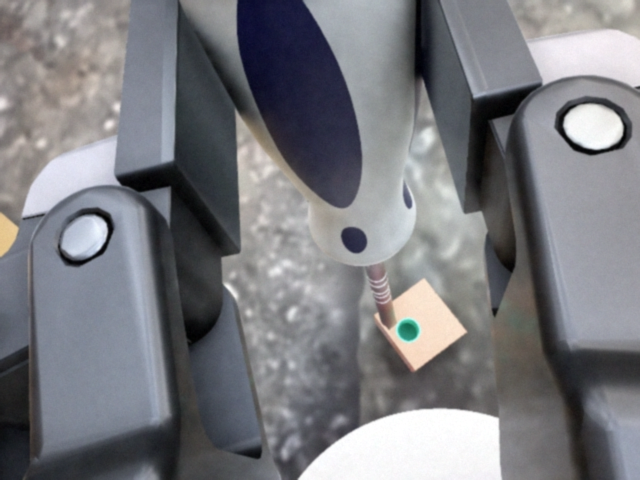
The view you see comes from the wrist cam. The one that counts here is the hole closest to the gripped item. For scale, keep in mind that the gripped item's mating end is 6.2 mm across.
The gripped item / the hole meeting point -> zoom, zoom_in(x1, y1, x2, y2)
zoom_in(340, 280, 450, 390)
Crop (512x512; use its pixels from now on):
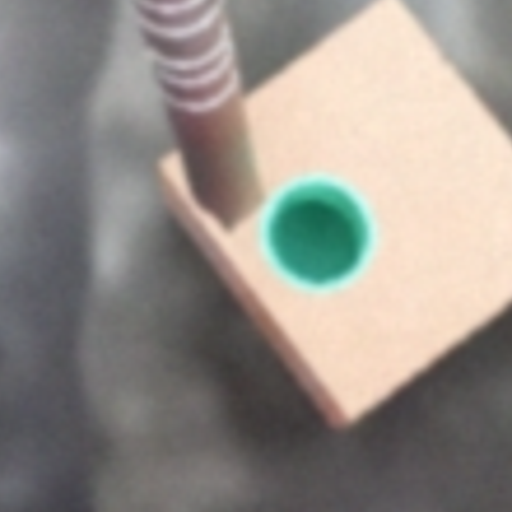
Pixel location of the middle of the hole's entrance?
(317, 232)
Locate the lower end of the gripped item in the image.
(234, 221)
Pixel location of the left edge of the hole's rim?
(266, 233)
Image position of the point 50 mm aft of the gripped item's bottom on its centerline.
(189, 45)
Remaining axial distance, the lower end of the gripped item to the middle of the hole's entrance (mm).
Can't tell exactly when looking along the axis: probably 2 to 29 mm. A side view would help.
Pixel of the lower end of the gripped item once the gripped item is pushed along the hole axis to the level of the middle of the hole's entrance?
(233, 237)
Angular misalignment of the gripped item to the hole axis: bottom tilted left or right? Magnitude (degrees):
right, 4°
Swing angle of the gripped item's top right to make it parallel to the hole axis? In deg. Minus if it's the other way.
+4
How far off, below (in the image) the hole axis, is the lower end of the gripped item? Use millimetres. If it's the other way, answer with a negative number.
+0.4
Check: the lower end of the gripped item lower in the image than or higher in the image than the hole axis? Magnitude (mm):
lower, 0.4 mm
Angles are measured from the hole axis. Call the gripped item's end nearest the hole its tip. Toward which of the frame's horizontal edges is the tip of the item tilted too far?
Toward the bottom edge
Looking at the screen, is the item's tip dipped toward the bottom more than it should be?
Yes
